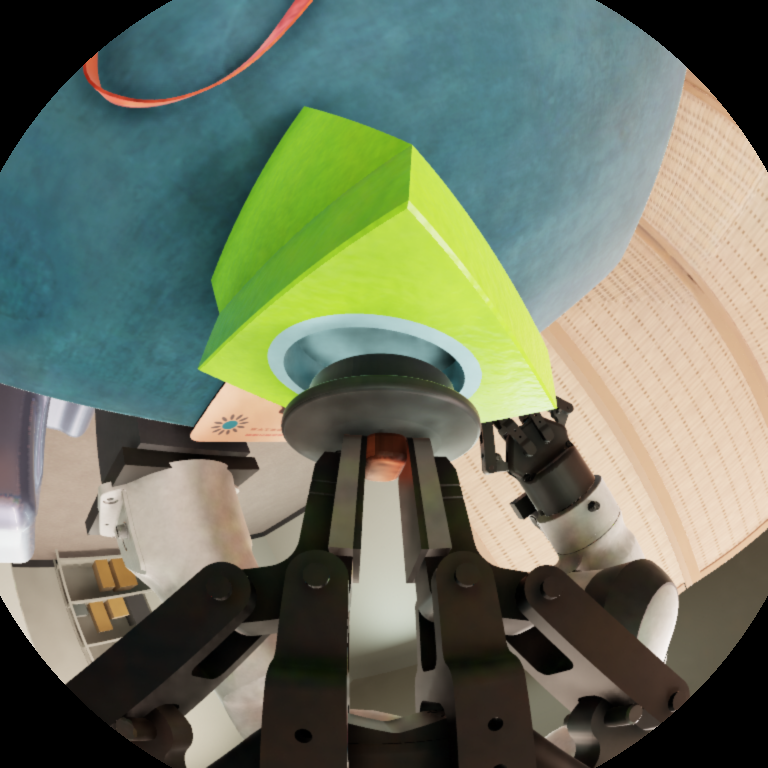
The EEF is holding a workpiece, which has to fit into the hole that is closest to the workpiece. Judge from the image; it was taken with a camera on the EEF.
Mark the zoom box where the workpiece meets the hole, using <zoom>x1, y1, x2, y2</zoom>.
<zoom>240, 220, 640, 620</zoom>
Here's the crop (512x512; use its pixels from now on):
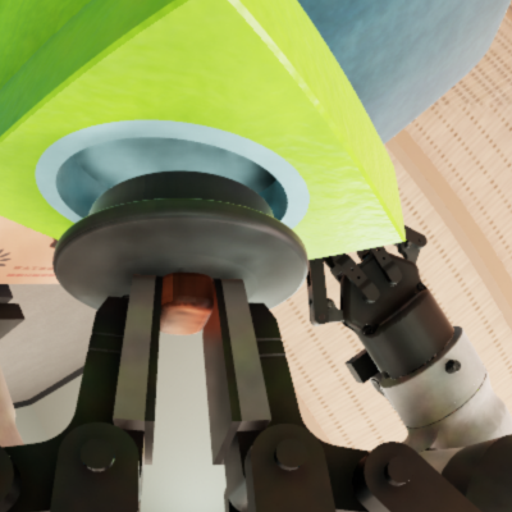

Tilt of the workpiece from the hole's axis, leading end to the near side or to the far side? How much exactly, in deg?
far side, 10°

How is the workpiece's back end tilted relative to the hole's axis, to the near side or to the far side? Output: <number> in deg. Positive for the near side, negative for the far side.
+10

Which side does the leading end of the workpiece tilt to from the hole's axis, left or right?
left

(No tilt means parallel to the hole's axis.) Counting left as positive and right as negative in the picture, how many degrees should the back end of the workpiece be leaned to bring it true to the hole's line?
4°

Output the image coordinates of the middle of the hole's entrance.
[170, 206]

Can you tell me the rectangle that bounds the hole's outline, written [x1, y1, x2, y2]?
[55, 137, 287, 246]

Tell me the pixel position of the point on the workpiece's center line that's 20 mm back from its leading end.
[180, 302]

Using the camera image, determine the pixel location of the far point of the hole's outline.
[167, 245]

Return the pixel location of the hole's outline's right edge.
[282, 218]

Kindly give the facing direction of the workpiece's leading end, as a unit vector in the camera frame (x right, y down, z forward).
[0.01, -0.82, 0.58]

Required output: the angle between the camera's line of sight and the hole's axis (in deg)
65°

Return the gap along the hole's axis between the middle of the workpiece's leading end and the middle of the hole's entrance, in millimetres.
7.0 mm

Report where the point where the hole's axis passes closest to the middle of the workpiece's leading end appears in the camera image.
[167, 229]

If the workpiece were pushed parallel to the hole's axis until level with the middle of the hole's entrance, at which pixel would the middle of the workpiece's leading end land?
[183, 207]

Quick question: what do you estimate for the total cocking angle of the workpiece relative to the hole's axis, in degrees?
11°
